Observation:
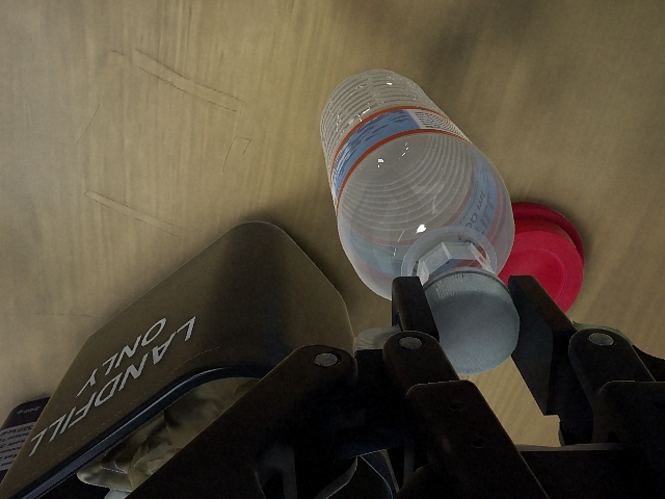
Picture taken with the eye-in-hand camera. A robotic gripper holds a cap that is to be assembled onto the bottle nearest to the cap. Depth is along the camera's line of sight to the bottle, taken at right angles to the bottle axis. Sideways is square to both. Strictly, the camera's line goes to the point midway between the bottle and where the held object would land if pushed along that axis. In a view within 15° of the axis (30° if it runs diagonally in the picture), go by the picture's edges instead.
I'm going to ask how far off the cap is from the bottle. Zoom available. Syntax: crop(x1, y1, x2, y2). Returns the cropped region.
crop(390, 180, 580, 370)
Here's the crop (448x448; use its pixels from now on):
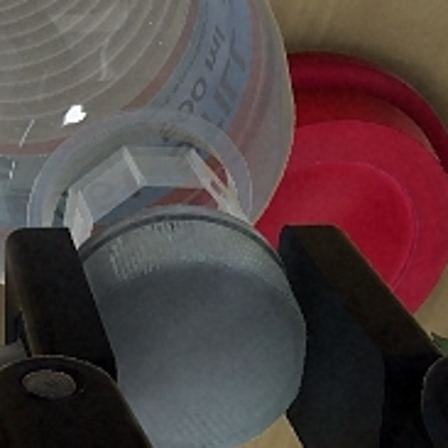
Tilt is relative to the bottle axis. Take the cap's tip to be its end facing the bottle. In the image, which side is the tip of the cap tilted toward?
Right
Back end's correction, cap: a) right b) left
a
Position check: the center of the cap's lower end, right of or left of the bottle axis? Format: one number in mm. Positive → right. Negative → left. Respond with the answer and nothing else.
-2.3
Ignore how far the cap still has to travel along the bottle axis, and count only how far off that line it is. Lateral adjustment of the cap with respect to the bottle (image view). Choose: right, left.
Right
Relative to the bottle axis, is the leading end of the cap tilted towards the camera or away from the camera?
Away
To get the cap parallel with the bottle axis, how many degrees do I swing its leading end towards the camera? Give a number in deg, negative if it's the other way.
4
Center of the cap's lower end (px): (168, 309)
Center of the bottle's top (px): (161, 253)
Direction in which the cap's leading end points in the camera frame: [0.01, -0.43, 0.90]
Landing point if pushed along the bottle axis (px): (145, 261)
